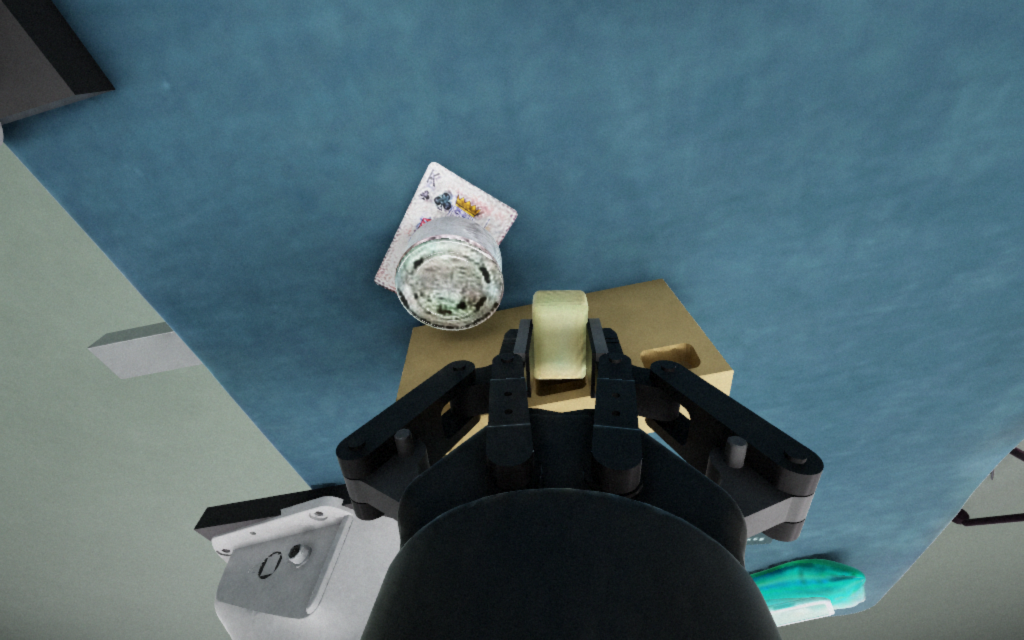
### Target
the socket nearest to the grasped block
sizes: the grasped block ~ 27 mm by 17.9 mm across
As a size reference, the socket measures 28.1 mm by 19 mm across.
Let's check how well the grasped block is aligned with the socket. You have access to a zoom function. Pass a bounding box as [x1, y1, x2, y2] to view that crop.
[500, 260, 650, 410]
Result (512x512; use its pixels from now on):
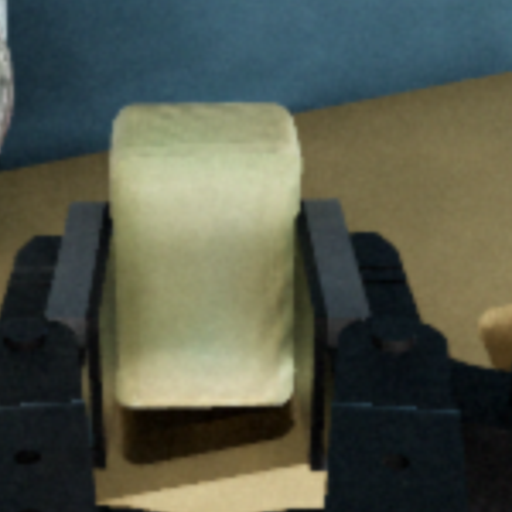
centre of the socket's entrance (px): [205, 406]
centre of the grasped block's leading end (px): [204, 388]
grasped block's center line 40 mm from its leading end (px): [202, 137]
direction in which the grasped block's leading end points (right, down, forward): [0.05, 0.92, 0.38]
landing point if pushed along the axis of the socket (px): [207, 406]
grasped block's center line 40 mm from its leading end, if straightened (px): [169, 173]

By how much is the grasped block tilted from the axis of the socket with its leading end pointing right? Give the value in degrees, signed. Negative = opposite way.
-7.7

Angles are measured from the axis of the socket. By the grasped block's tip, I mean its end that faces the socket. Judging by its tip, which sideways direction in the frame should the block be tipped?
Right

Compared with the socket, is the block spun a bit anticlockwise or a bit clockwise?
clockwise

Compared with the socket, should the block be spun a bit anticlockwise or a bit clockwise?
anticlockwise

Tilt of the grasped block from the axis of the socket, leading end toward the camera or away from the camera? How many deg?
toward, 13.9°
